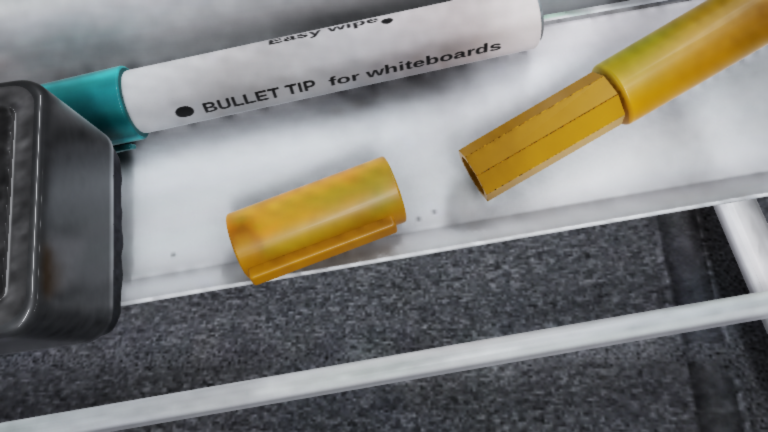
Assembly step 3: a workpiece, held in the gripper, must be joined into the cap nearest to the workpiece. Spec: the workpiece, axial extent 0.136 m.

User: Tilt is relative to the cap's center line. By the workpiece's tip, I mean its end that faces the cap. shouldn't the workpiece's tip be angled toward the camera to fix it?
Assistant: yes
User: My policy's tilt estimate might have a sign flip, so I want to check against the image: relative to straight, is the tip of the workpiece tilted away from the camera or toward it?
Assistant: The tip is tilted away from the camera.
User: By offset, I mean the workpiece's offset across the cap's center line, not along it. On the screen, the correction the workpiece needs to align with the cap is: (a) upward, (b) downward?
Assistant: (a) upward
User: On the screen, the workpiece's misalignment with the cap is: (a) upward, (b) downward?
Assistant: (b) downward
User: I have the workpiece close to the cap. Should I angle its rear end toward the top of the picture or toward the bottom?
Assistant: Bottom
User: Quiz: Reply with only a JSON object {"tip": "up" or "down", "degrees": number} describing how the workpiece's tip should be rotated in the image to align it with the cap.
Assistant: {"tip": "up", "degrees": 11}
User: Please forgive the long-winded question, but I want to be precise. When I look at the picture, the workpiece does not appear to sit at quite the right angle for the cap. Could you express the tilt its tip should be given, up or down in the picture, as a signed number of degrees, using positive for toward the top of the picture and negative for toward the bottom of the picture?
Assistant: +11°
